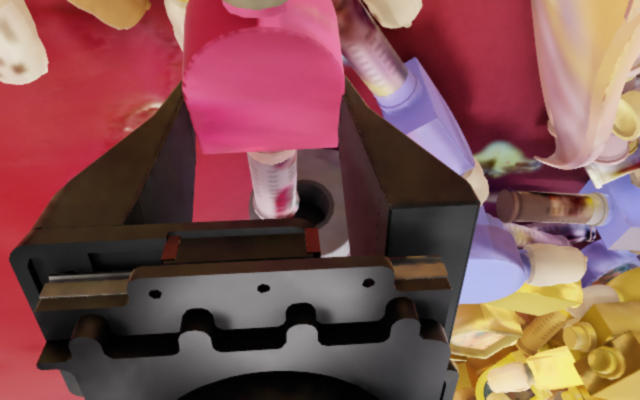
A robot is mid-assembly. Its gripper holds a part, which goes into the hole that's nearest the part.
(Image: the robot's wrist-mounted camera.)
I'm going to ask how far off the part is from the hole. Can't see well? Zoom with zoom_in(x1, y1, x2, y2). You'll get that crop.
zoom_in(180, 100, 340, 260)
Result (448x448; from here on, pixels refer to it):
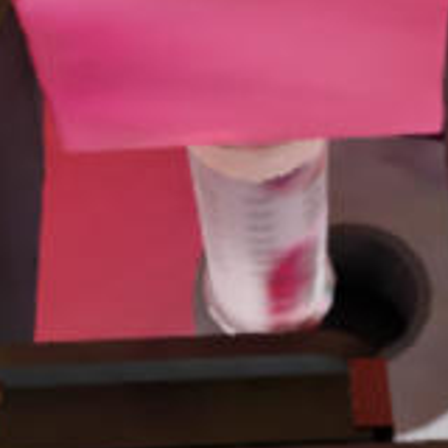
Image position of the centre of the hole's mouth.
[351, 294]
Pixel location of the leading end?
[269, 288]
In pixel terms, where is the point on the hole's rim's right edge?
[418, 293]
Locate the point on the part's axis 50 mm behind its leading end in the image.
[257, 147]
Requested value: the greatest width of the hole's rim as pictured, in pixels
134 px
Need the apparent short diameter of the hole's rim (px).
120 px
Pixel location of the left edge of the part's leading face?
[205, 289]
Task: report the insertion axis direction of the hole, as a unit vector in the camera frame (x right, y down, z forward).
[-0.05, 0.43, 0.90]
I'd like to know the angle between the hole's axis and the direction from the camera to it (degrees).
25°
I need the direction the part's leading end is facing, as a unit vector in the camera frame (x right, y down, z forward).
[-0.04, 0.43, 0.90]
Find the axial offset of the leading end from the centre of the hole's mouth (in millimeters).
1.2 mm
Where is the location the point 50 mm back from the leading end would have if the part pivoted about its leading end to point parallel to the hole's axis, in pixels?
[259, 145]
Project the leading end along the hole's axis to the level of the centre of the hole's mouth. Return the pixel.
[270, 291]
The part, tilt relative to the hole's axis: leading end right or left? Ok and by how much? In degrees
0°
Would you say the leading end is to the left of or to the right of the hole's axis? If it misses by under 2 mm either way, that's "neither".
left
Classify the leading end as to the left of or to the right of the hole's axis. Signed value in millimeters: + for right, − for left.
-14.7
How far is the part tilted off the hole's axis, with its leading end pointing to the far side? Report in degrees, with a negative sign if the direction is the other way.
0
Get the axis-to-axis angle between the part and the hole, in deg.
1°
